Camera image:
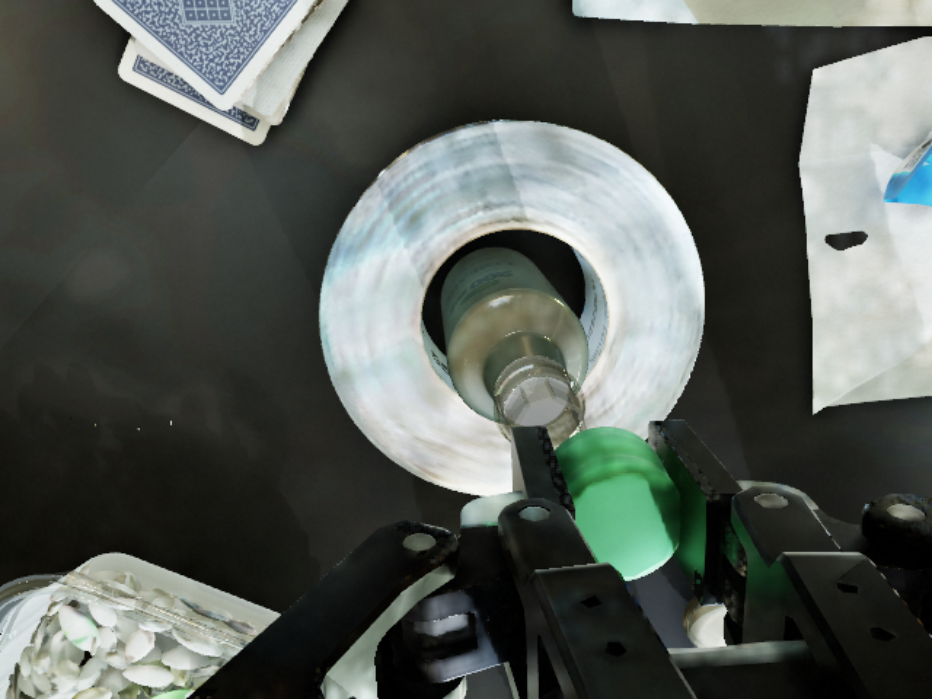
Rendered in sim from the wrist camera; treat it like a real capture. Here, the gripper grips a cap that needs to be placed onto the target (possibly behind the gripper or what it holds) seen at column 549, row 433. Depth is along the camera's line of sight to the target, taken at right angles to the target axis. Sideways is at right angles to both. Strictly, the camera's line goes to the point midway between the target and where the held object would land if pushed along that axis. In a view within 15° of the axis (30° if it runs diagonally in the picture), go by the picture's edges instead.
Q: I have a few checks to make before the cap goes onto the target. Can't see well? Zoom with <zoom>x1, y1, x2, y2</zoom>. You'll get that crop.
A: <zoom>400, 300, 720, 620</zoom>
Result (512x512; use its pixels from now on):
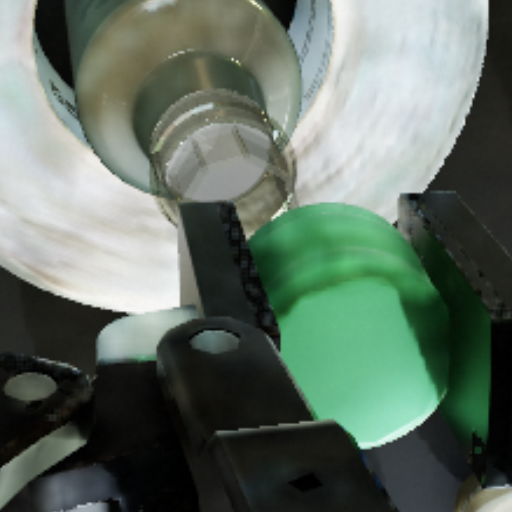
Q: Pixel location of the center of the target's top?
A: (239, 212)
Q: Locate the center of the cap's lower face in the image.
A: (322, 288)
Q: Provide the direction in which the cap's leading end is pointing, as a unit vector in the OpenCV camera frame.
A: [-0.05, -0.33, 0.94]
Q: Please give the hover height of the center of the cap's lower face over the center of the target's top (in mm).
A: 39
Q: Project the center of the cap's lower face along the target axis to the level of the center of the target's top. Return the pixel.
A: (268, 182)
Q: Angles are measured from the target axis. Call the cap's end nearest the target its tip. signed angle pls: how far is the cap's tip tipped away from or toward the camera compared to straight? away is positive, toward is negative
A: -3°
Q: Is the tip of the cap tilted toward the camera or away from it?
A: toward
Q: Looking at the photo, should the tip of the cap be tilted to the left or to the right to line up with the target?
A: To the left.
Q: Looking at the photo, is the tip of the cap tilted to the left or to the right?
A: To the right.
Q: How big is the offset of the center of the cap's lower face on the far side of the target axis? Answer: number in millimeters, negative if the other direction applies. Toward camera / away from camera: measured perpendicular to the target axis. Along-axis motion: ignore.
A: -3
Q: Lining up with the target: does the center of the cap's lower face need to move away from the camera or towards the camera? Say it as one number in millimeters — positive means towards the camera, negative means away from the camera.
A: -3
